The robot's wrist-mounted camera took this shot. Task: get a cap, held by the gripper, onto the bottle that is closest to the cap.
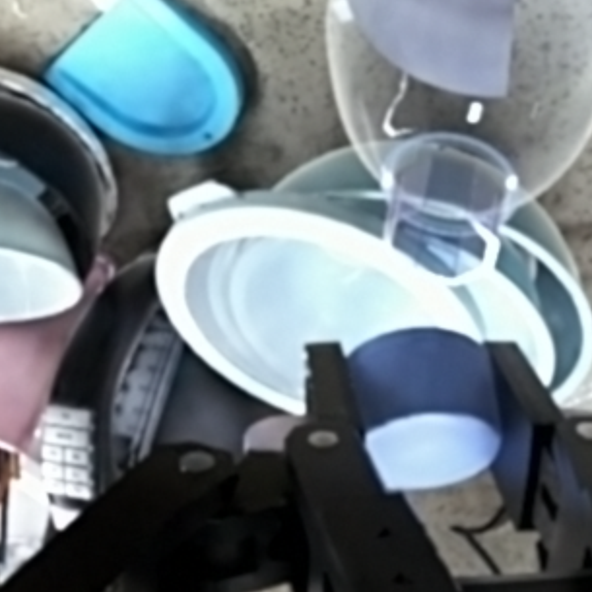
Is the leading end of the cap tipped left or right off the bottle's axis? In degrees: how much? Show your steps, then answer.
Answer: Leading end at [414, 371]
10 mm back along its center line: [419, 415]
If it were straight, that would be at [405, 415]
The difference has a component of 14.0 px right
At about 5.24 px/mm, that's 14.0 / 5.24 = 2.7 mm
Its rear end leans asin(2.7 / 10) = 16° that way, so its leading end points left
=> Left, 16°

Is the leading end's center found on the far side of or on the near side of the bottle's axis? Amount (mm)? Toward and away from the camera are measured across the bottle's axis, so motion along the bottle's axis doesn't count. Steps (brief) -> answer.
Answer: Leading end at [414, 371], bottle at [439, 246]
Gap along the axis ≈ 25.8 mm
Pushed straight on, it lands at [433, 270]
Its miss has a component of 24.9 px to the far side
Scale that way ≈ 3.05 px/mm
Offset = 24.9 / 3.05 = 8.2 mm
=> Far side, 8.2 mm

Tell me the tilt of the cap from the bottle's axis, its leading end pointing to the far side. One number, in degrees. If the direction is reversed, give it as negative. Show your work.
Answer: Leading end at [414, 371]
10 mm back along its center line: [419, 415]
If it were straight, that would be at [405, 415]
The difference has a component of 1.4 px to the near side
At about 2.58 px/mm, that's 1.4 / 2.58 = 0.5 mm
Its rear end leans asin(0.5 / 10) = 3° that way, so its leading end points to the far side
=> 3

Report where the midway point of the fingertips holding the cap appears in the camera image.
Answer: [408, 385]

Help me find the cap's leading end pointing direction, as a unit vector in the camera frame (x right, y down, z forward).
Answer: [0.00, -0.83, 0.56]

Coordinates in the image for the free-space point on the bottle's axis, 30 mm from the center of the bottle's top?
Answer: [416, 367]

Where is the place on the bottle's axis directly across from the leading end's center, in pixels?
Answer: [419, 349]
